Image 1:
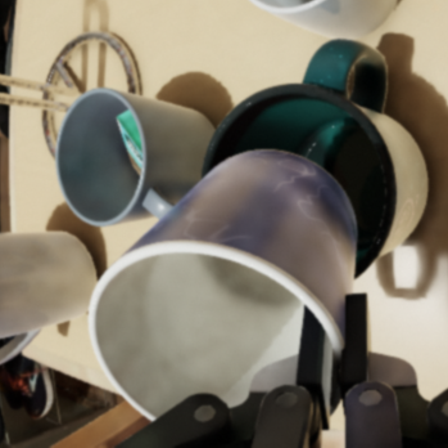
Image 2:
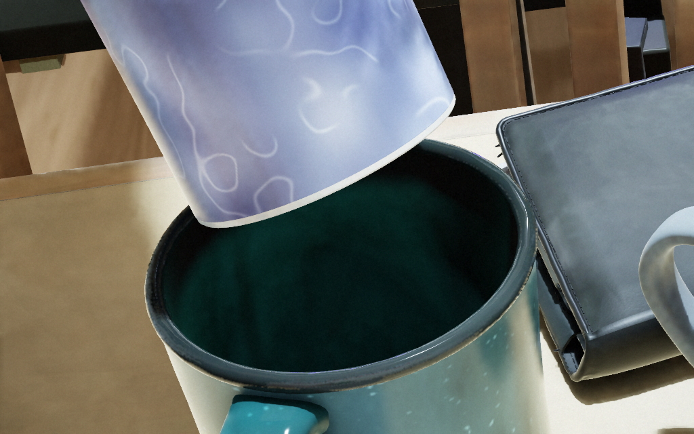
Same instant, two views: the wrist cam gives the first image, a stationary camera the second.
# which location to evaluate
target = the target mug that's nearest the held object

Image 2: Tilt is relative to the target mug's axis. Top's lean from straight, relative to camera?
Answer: 21° away from the camera.
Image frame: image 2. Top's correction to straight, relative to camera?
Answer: 21° toward the camera.
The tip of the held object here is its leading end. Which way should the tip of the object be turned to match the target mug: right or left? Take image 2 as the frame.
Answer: Left
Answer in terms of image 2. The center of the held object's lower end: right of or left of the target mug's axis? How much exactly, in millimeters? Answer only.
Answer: 2.5 mm right
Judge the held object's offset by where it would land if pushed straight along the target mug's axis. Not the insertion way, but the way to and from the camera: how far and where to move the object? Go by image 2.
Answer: 16.3 mm closer to the camera
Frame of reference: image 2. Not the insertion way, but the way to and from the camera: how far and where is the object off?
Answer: 16.3 mm too far from the camera
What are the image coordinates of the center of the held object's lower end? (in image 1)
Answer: (271, 230)
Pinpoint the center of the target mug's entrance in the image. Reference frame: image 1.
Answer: (288, 191)
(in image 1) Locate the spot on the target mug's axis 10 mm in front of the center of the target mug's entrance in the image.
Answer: (277, 192)
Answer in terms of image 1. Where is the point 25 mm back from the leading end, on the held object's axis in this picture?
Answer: (259, 256)
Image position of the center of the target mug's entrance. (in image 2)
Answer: (337, 248)
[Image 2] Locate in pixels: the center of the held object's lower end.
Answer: (326, 158)
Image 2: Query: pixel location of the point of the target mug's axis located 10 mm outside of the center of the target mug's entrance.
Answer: (330, 217)
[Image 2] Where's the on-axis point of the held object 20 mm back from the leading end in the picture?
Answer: (293, 90)
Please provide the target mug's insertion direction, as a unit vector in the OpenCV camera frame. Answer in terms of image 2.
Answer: [0.17, 0.79, 0.59]
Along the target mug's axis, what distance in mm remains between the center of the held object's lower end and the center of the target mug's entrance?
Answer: 17.3 mm
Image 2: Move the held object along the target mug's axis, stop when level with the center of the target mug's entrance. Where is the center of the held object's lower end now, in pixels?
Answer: (338, 210)
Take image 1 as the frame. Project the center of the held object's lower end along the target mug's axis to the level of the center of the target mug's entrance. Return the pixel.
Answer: (289, 225)
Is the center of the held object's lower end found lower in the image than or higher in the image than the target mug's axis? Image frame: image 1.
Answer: Lower
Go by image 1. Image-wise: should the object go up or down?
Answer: Up
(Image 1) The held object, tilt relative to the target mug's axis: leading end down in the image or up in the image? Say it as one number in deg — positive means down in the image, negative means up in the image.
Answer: -20
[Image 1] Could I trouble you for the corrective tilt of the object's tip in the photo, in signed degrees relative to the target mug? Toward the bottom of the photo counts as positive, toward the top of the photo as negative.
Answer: +20°
